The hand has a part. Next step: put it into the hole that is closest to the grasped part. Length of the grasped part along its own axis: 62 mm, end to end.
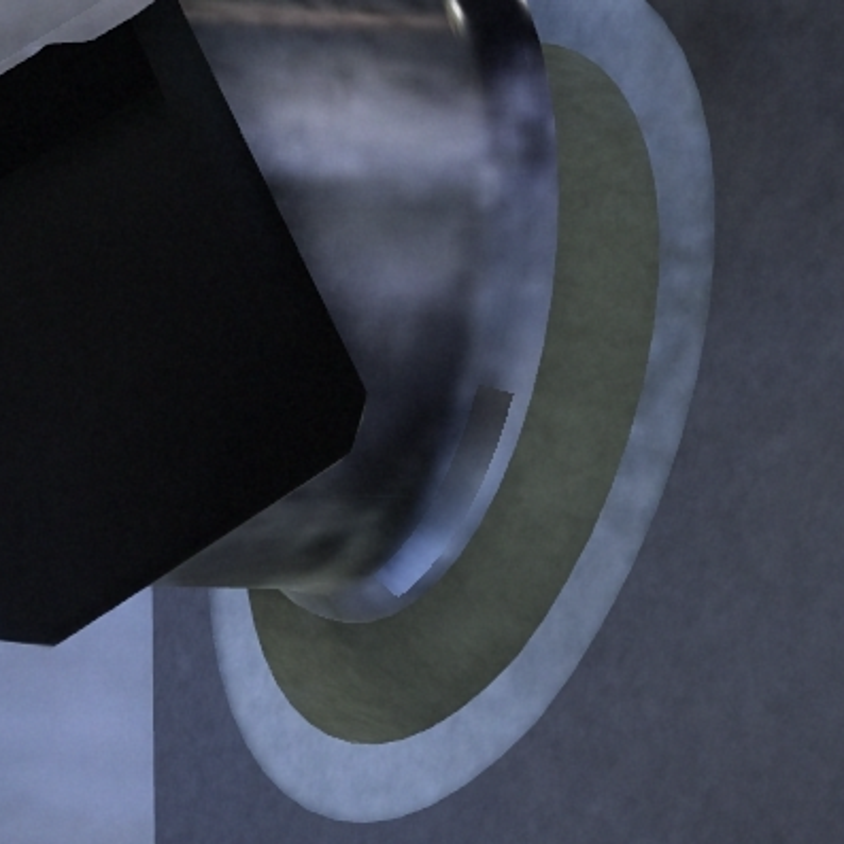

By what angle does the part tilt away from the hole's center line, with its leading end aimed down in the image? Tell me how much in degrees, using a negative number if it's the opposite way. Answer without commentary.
-11
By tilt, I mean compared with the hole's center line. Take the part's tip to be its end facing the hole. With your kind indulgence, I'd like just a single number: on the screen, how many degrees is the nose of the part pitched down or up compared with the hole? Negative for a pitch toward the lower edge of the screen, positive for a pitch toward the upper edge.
+11°
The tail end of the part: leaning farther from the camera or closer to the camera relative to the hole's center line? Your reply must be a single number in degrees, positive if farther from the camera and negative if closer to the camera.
1
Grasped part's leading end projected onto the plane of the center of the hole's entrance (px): (452, 287)
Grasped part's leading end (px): (374, 264)
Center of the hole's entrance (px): (430, 387)
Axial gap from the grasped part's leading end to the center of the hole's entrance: 5.4 mm
